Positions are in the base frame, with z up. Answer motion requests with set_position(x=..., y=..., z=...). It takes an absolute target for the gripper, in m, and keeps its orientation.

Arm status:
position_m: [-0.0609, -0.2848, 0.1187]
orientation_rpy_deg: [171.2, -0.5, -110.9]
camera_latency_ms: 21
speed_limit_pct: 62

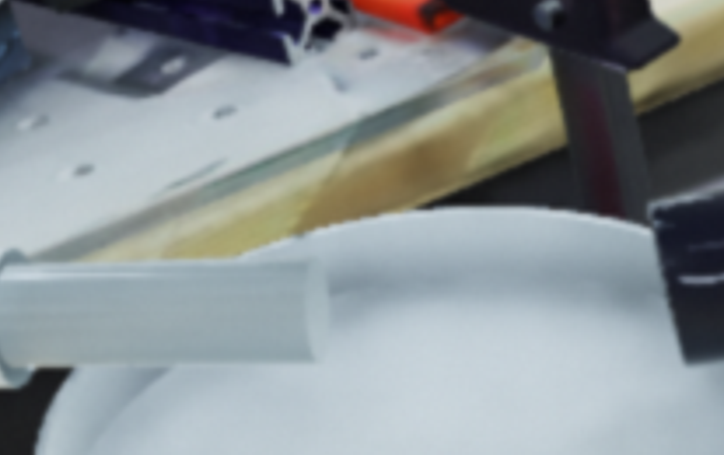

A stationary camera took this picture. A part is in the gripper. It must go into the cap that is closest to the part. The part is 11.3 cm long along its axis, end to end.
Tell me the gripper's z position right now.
0.1187
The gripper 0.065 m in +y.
set_position(x=-0.0609, y=-0.2198, z=0.1187)
